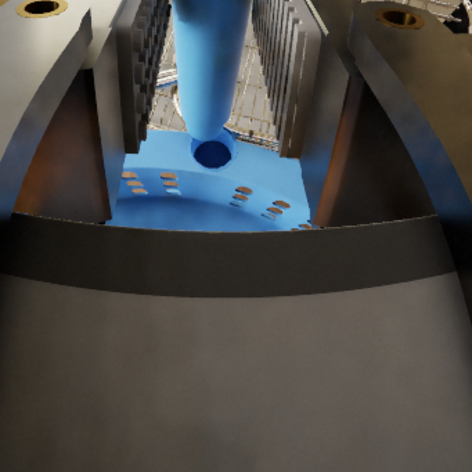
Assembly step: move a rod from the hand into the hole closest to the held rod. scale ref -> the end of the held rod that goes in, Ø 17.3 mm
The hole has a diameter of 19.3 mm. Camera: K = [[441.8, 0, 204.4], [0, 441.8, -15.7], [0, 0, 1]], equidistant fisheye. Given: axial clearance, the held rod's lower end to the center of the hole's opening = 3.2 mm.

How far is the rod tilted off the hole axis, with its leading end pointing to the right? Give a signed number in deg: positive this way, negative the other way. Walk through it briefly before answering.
Leading end at (204, 123)
50 mm back along its center line: (207, 74)
If it were straight, that would be at (204, 85)
The difference has a component of 3.2 px to the right
At about 2.85 px/mm, that's 3.2 / 2.85 = 1.1 mm
Its top leans asin(1.1 / 50) = 1° that way, so its leading end points to the left
Final answer: -1

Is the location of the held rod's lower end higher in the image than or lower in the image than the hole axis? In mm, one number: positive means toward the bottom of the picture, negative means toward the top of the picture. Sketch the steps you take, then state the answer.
Leading end at (204, 123), hole at (213, 147)
Gap along the axis ≈ 3.2 mm
Pushed straight in, it lands at (204, 125)
Its miss has a component of 21.9 px toward the top of the picture
Scale that way ≈ 2.1 px/mm
Offset = 21.9 / 2.1 = 10.4 mm
Final answer: -10.4

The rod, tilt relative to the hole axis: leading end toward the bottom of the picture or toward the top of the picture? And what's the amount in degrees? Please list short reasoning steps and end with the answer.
Leading end at (204, 123)
50 mm back along its center line: (207, 74)
If it were straight, that would be at (204, 85)
The difference has a component of 11.5 px toward the top of the picture
At about 2.64 px/mm, that's 11.5 / 2.64 = 4.4 mm
Its top leans asin(4.4 / 50) = 5° that way, so its leading end points toward the bottom of the picture
Final answer: Down, 5°

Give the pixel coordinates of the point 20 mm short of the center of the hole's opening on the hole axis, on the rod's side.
(213, 137)

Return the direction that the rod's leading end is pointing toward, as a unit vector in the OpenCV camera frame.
[-0.02, 0.62, 0.78]

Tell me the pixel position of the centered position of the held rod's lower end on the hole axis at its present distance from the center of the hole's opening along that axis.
(213, 146)

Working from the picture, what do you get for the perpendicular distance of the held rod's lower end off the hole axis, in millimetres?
11.1 mm
